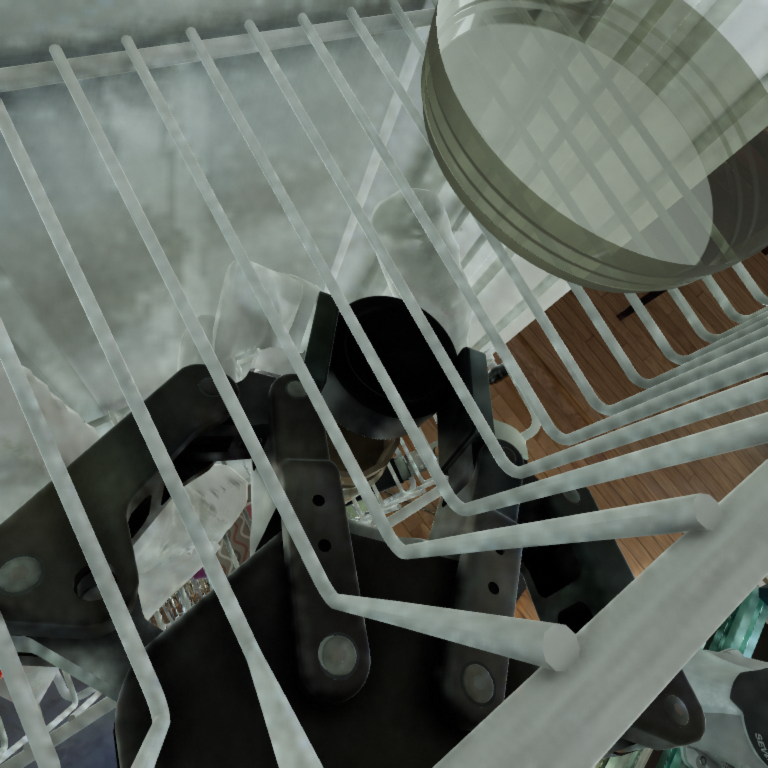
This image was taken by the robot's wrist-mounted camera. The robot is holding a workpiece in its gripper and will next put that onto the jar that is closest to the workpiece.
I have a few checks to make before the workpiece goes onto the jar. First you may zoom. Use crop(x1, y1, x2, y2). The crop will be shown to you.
crop(230, 250, 530, 550)
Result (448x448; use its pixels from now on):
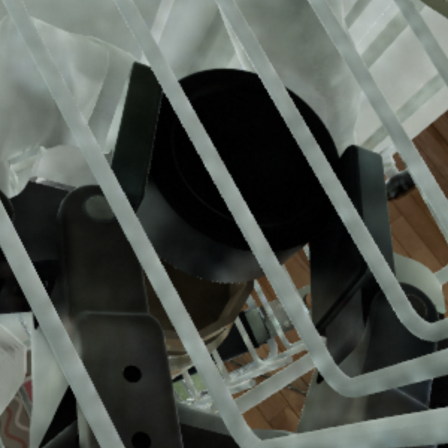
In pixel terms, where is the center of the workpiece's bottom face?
(217, 192)
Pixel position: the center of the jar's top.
(179, 261)
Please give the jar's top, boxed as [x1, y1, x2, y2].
[100, 188, 254, 339]
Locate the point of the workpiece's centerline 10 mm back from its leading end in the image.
(233, 172)
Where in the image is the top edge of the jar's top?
(181, 186)
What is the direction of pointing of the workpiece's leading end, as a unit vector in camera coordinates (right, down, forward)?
[-0.35, 0.44, 0.82]
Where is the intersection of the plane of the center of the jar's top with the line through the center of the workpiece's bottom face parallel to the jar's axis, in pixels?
(198, 219)
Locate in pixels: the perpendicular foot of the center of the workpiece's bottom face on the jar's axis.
(197, 237)
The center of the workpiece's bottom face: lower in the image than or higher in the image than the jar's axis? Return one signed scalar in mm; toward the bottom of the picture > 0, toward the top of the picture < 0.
-11.3
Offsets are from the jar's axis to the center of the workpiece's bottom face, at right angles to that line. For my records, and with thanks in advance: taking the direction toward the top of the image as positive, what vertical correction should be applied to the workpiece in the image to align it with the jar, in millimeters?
-11.3 mm
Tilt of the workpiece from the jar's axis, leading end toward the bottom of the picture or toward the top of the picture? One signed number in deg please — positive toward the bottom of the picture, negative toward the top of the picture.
6
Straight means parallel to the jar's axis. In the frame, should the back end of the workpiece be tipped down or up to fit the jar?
down
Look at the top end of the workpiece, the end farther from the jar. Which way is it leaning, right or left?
Right
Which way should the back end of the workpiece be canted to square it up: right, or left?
It should be canted left.
